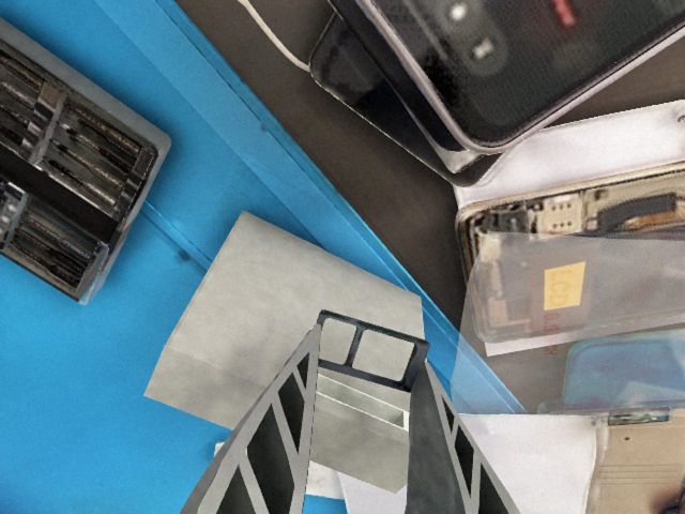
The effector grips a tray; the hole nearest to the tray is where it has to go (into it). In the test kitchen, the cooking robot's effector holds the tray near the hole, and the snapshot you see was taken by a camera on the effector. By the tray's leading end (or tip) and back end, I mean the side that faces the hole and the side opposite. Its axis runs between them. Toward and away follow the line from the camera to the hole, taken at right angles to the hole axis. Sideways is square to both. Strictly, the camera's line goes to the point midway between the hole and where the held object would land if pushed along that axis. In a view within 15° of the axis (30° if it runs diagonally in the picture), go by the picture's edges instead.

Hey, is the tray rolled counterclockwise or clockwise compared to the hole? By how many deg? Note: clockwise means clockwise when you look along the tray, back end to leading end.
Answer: counterclockwise, 6 degrees
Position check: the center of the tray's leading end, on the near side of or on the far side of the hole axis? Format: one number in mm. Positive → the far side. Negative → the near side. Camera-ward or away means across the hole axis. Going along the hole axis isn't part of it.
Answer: -12
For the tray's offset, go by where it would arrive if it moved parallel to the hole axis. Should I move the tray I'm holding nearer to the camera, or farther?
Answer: I should move it farther.
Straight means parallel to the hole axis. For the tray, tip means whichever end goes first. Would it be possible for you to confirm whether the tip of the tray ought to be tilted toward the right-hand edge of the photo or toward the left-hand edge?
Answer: It ought to be tilted toward the left-hand edge.
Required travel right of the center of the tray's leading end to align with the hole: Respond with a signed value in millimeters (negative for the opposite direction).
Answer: 2
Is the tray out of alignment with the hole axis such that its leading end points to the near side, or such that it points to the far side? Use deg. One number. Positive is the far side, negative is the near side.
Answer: -23
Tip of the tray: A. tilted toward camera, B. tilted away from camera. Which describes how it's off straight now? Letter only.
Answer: A
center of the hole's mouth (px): [352, 397]
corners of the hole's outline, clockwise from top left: [299, 366], [403, 411], [404, 428], [296, 383]
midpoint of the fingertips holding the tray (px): [369, 347]
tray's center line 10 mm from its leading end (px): [372, 342]
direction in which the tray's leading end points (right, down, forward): [-0.34, 0.94, 0.07]
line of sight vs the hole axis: 47 degrees
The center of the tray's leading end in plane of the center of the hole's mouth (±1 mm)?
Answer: no
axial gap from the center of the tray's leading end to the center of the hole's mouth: 18 mm
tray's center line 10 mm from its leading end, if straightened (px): [379, 354]
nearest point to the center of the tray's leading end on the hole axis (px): [383, 360]
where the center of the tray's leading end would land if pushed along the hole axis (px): [328, 417]
